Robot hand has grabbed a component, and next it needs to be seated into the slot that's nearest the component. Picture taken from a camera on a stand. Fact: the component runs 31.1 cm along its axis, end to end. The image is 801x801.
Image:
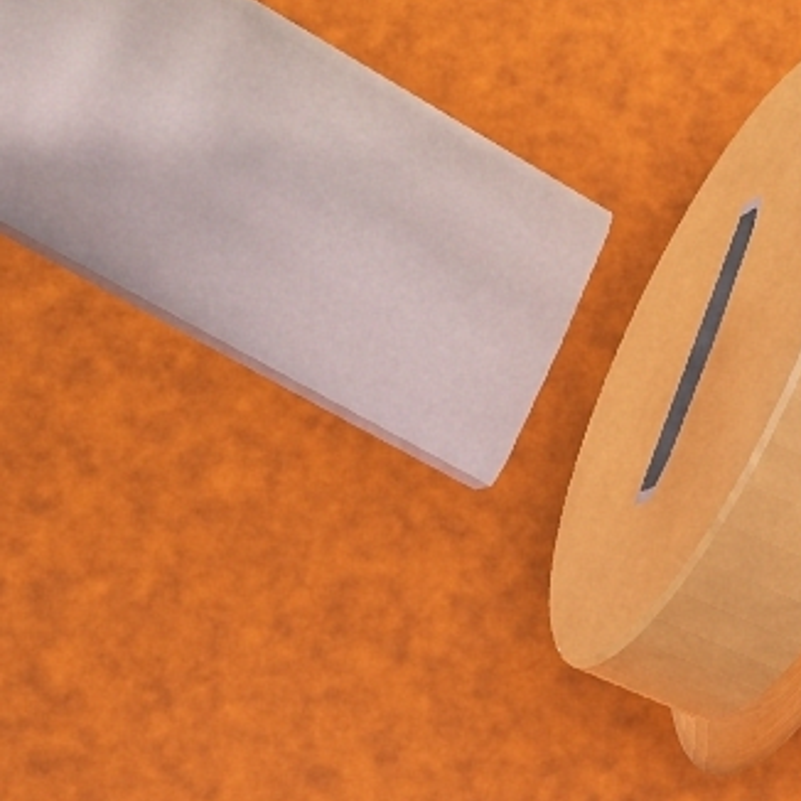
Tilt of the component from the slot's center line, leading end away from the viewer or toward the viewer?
away
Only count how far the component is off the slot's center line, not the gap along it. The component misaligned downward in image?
Yes
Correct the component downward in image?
No
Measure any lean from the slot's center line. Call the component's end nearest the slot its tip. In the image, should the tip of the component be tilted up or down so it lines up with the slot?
up
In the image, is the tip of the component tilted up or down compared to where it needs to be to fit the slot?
down
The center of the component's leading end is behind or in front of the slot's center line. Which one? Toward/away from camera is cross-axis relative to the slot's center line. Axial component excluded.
in front
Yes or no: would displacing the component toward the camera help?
No
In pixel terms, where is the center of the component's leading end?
(549, 350)
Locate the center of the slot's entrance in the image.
(702, 346)
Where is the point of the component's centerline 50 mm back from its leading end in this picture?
(67, 68)
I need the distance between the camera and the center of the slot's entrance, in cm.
31.7 cm
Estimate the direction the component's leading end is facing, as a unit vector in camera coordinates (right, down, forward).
[0.77, 0.49, 0.41]
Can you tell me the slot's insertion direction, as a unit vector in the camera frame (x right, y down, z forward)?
[0.86, 0.41, 0.30]
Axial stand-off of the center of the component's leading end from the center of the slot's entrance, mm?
15.5 mm
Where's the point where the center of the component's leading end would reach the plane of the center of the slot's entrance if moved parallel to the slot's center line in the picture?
(699, 417)
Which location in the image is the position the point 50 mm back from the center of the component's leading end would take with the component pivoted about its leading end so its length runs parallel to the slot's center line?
(31, 118)
